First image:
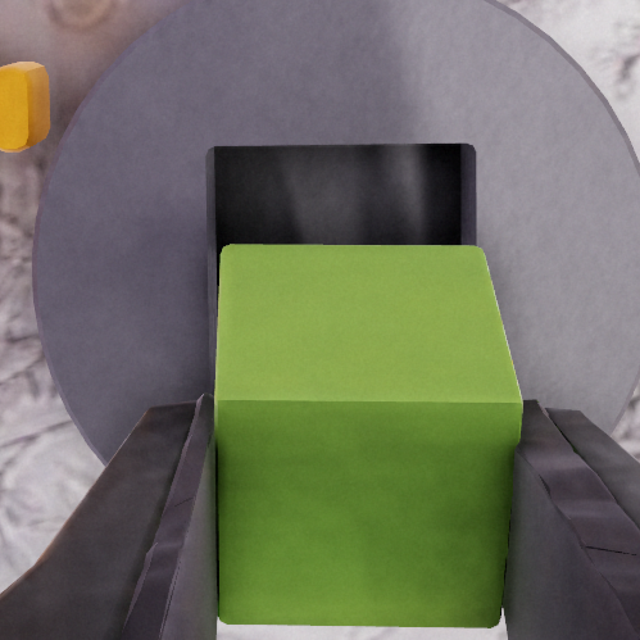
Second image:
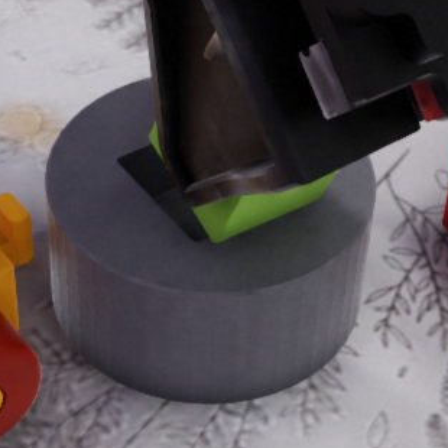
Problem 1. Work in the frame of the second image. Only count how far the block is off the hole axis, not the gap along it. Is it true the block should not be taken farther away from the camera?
No

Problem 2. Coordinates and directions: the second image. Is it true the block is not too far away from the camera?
Yes

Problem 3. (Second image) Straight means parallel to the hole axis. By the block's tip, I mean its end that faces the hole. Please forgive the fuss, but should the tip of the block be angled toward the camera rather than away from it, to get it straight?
Yes

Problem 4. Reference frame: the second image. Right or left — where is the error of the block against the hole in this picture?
Right

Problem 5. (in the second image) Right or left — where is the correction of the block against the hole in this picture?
Left

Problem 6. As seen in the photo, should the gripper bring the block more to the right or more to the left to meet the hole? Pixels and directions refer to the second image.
It should bring it more to the left.

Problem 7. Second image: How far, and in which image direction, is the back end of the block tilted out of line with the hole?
14° to the right
